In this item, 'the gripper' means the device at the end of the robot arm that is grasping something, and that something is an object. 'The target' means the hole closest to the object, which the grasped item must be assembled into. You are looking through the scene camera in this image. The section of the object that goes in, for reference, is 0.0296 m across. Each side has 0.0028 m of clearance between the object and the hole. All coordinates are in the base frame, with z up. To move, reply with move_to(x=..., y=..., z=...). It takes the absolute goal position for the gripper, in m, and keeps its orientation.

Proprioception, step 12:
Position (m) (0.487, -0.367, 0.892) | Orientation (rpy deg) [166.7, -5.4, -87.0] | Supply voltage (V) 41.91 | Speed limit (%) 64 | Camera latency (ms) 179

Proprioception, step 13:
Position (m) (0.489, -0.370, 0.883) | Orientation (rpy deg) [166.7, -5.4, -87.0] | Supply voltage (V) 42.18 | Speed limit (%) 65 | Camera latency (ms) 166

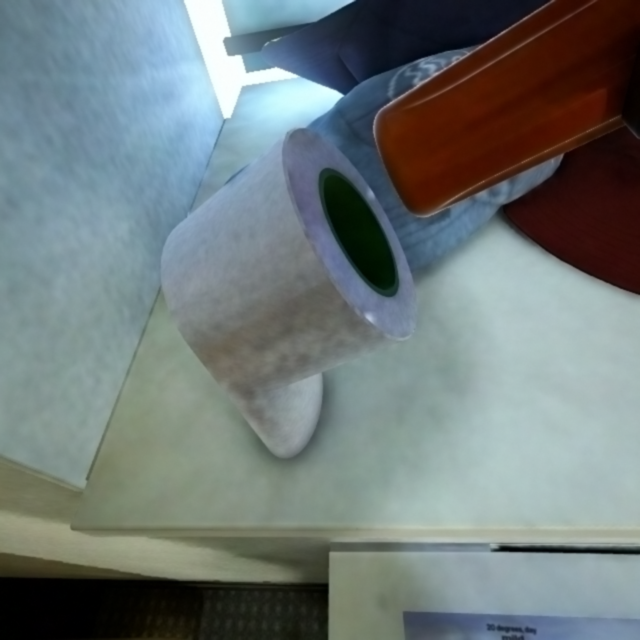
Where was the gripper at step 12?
(0.487, -0.367, 0.892)
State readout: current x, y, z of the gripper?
(0.489, -0.370, 0.883)
